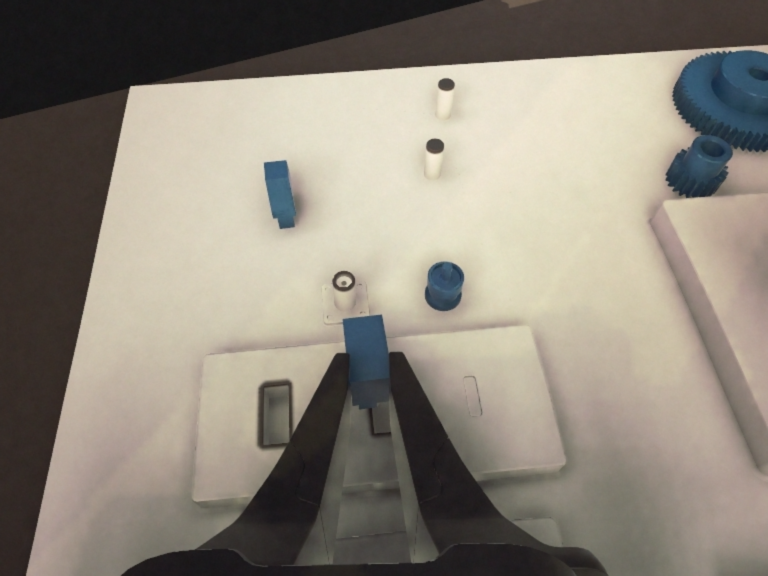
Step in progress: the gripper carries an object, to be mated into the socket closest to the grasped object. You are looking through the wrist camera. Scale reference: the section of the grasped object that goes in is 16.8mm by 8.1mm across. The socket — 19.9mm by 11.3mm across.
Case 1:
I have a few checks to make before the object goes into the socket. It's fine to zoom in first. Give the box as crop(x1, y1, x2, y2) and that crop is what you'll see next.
crop(290, 310, 440, 460)
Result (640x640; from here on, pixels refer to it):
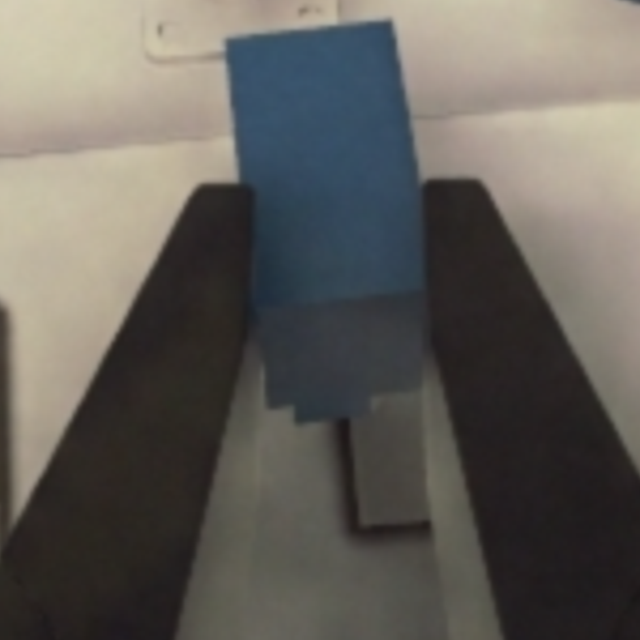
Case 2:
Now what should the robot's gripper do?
Move the object 7 mm to the right and 5 mm toward the viewer. Then slide it straight in.
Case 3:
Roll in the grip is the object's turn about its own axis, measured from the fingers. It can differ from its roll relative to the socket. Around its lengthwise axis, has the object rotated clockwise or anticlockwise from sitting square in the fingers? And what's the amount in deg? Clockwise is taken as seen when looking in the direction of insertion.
Anticlockwise, 7°
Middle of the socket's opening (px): (419, 395)
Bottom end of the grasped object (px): (332, 317)
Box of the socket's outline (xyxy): [338, 276, 503, 523]
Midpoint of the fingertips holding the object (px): (321, 228)
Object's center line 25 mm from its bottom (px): (326, 167)
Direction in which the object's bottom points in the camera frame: [-0.01, 0.55, 0.83]
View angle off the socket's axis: 21°
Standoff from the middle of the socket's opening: 4 mm
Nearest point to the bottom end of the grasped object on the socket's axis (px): (419, 374)
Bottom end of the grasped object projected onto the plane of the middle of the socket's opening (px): (333, 338)
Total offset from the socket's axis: 8 mm
